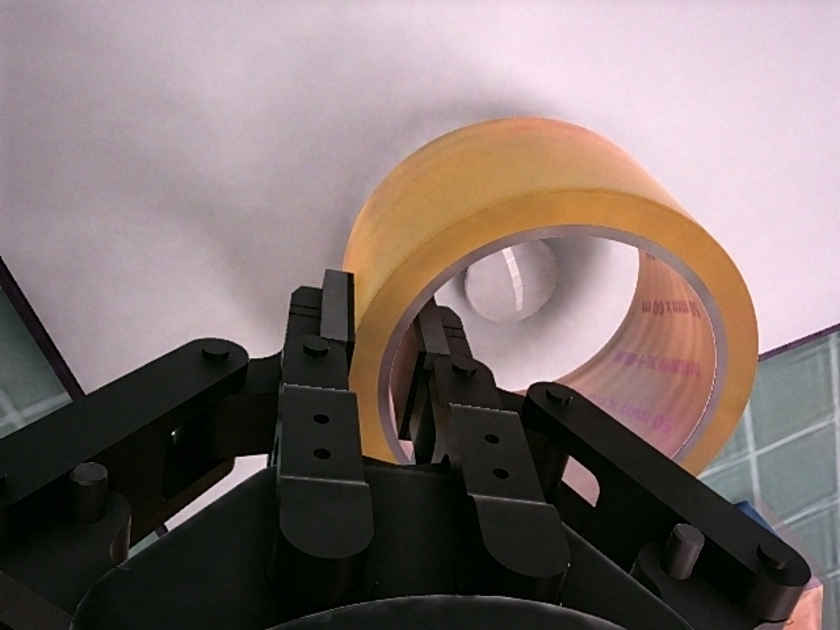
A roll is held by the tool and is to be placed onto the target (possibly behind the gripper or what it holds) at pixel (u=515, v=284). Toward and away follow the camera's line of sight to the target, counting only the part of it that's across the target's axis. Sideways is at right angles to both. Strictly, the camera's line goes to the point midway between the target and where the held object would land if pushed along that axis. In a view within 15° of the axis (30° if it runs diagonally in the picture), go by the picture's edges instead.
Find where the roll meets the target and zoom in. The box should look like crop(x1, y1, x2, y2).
crop(290, 60, 770, 540)
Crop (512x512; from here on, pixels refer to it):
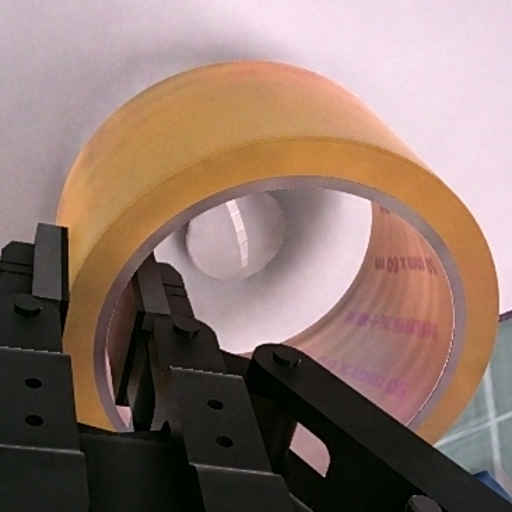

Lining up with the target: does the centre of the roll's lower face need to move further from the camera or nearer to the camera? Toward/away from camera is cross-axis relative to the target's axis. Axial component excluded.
Further

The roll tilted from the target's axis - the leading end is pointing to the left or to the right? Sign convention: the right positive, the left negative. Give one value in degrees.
+7

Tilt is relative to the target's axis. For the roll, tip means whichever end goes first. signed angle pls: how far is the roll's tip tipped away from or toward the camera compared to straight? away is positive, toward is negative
+6°

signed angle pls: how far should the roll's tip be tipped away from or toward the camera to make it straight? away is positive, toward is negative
-6°
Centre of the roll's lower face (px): (233, 236)
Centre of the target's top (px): (240, 239)
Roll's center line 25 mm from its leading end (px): (252, 281)
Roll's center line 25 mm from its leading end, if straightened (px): (268, 280)
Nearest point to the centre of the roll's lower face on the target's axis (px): (254, 257)
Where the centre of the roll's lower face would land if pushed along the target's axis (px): (220, 218)
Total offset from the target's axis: 9 mm
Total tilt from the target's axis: 9 degrees
